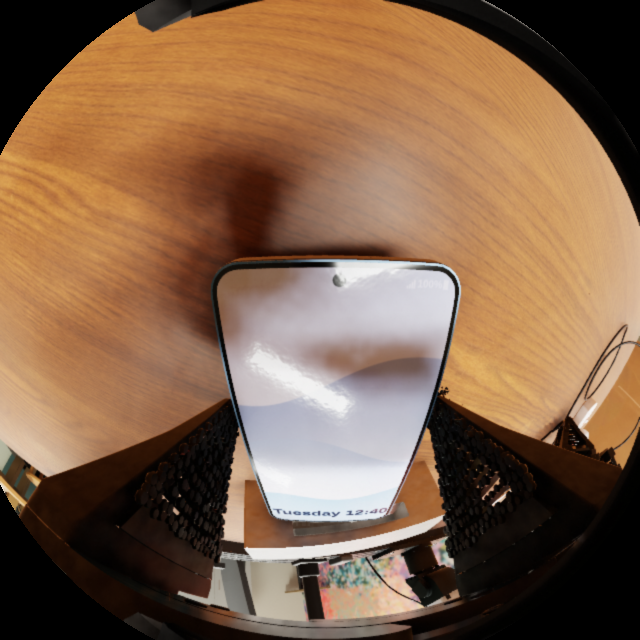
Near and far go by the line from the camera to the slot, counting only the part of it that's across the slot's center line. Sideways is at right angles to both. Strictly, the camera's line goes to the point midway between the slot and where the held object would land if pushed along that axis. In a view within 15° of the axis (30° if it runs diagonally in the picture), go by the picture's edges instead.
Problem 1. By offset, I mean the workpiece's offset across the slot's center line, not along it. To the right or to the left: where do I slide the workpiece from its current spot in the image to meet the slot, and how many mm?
To the right, 15.8 mm

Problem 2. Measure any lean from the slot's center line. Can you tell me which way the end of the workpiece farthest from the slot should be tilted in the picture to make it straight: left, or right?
Right

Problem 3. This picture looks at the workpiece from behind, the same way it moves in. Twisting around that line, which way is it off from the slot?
Clockwise.

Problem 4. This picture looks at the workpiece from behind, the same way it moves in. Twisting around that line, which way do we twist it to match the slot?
Counterclockwise.

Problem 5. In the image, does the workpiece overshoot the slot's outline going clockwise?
Yes.
